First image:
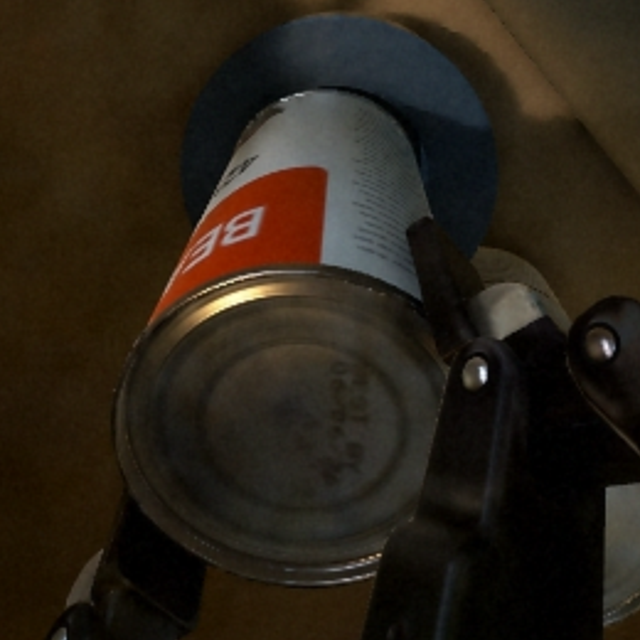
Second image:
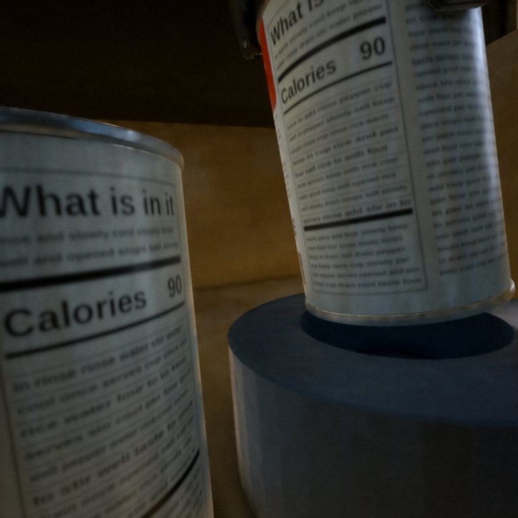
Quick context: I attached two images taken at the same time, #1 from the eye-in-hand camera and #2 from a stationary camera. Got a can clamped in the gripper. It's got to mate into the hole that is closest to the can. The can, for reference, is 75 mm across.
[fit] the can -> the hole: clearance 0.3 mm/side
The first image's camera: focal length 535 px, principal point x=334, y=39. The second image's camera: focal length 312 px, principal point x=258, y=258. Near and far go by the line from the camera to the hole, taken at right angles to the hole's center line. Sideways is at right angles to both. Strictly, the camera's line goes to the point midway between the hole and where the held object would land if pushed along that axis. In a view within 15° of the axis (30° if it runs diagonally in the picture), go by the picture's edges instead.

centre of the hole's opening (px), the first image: x=336, y=175
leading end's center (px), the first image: x=324, y=178
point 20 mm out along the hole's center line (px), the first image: x=333, y=193
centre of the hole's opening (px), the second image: x=393, y=319
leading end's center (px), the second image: x=397, y=293
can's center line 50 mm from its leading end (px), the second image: x=378, y=170
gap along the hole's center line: 10 mm
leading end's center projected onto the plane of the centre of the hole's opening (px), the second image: x=397, y=316
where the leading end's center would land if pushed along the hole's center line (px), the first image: x=326, y=170
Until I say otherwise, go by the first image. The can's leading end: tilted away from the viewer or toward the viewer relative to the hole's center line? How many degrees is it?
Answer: toward, 6°
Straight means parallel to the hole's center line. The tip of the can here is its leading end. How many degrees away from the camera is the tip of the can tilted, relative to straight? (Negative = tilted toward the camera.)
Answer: -6°
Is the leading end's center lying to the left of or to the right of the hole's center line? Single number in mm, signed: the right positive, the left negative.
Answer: -4
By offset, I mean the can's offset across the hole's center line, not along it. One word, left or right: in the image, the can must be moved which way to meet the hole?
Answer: right
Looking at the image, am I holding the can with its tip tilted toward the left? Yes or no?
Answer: Yes
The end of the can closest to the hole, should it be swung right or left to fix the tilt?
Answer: It should be swung right.
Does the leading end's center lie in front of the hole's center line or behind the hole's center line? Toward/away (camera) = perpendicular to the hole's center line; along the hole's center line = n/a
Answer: in front
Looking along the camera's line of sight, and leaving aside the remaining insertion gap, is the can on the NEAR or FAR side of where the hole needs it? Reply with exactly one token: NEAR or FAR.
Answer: NEAR
